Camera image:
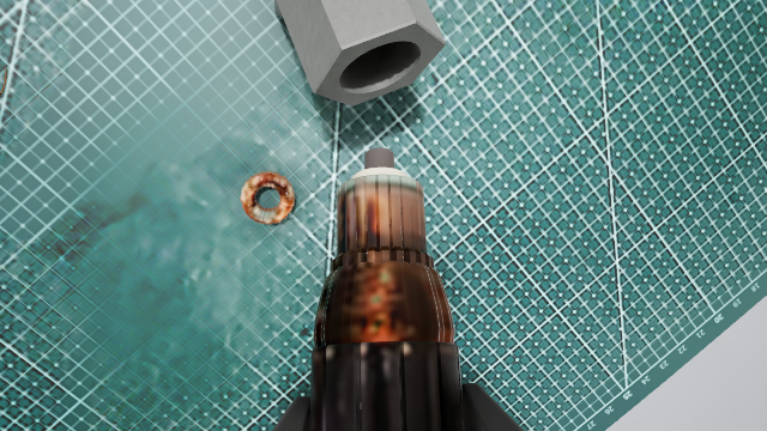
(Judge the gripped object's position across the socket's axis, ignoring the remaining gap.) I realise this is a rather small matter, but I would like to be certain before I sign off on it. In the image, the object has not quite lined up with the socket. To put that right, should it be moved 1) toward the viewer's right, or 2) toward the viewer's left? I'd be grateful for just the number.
1
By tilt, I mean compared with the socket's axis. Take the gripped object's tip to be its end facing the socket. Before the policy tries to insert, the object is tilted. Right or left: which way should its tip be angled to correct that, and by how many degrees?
Left, 18 degrees
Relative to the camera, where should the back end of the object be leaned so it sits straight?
Away from the camera
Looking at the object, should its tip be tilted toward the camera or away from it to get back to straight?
toward
